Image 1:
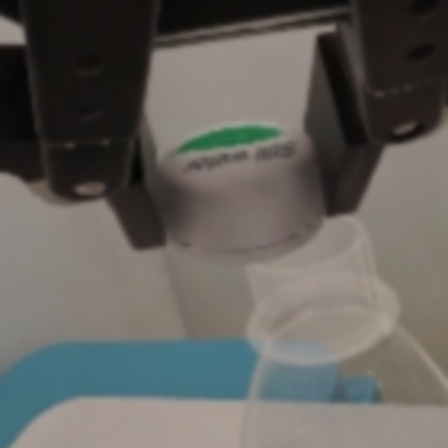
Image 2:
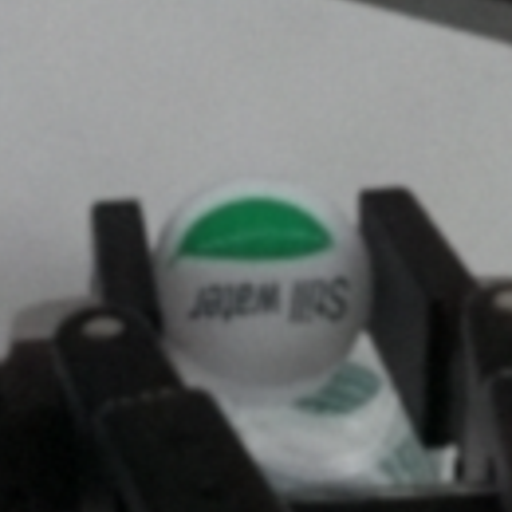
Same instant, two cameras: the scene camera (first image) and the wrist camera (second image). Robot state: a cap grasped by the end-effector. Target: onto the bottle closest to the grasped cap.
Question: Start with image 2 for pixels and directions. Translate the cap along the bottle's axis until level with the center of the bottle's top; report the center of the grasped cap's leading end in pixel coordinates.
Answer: [249, 313]
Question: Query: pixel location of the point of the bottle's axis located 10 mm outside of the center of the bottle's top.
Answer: [324, 324]
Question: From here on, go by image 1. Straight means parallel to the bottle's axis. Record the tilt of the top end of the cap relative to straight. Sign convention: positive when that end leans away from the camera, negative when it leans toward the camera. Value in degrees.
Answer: -7°
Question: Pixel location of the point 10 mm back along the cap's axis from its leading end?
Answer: [239, 178]
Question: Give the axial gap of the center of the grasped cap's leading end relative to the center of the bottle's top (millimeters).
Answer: 4.9 mm
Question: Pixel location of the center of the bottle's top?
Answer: [303, 241]
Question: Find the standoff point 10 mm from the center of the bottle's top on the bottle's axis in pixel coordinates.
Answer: [292, 196]
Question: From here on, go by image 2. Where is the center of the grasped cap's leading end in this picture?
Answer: [249, 302]
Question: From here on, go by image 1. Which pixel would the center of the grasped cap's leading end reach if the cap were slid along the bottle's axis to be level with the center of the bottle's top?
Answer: [252, 242]
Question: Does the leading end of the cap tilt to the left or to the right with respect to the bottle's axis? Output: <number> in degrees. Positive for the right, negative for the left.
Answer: -6
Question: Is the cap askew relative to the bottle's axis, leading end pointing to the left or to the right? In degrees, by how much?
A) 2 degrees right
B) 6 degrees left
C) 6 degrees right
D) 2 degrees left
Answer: B
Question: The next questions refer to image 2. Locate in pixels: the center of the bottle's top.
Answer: [321, 346]
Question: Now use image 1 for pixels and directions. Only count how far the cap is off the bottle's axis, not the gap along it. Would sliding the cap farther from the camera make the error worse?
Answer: Yes
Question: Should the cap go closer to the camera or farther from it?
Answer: Closer
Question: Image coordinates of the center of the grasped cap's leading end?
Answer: [246, 221]
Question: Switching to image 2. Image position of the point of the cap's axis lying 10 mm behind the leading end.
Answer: [257, 286]
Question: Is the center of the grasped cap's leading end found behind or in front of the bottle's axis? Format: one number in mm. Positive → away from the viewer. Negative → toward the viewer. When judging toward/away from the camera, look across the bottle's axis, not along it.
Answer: 4.2
